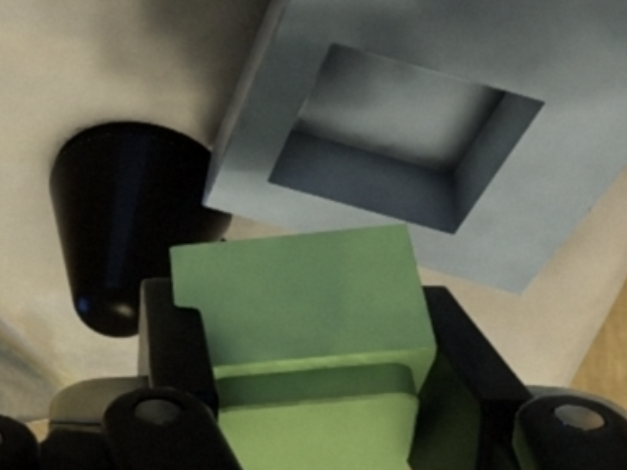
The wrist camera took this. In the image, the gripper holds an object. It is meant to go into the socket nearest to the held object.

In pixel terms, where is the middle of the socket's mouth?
[396, 144]
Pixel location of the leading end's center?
[288, 298]
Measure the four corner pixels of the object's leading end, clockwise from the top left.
[169, 245], [407, 222], [393, 344], [187, 362]
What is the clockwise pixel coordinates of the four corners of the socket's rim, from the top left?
[332, 41], [546, 102], [453, 235], [266, 182]
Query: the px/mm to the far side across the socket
4.4
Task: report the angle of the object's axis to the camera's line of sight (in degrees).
58°
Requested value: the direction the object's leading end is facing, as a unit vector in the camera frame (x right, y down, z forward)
[-0.02, -0.77, 0.64]
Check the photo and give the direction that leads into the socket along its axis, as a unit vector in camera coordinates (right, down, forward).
[0.21, -0.71, 0.67]
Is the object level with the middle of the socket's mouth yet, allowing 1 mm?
no
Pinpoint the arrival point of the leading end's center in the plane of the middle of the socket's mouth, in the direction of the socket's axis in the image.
[306, 142]
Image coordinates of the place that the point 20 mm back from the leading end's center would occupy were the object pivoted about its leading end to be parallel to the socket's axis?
[274, 416]
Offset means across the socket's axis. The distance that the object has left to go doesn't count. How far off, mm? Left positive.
14.4 mm
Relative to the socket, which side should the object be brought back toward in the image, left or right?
Right
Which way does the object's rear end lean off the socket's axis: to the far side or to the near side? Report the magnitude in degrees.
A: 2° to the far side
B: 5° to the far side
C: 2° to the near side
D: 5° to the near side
B
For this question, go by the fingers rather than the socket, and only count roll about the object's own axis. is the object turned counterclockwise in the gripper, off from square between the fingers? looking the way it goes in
yes
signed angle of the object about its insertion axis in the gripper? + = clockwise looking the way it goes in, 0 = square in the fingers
-9°
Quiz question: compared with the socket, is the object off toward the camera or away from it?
Away from it
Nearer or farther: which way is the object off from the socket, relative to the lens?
Farther
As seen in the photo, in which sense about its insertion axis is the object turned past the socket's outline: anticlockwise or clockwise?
anticlockwise
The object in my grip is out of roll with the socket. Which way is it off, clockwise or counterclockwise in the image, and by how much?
Counterclockwise, by 18°.
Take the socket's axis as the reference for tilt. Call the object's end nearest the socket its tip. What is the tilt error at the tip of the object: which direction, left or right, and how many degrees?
Left, 13°
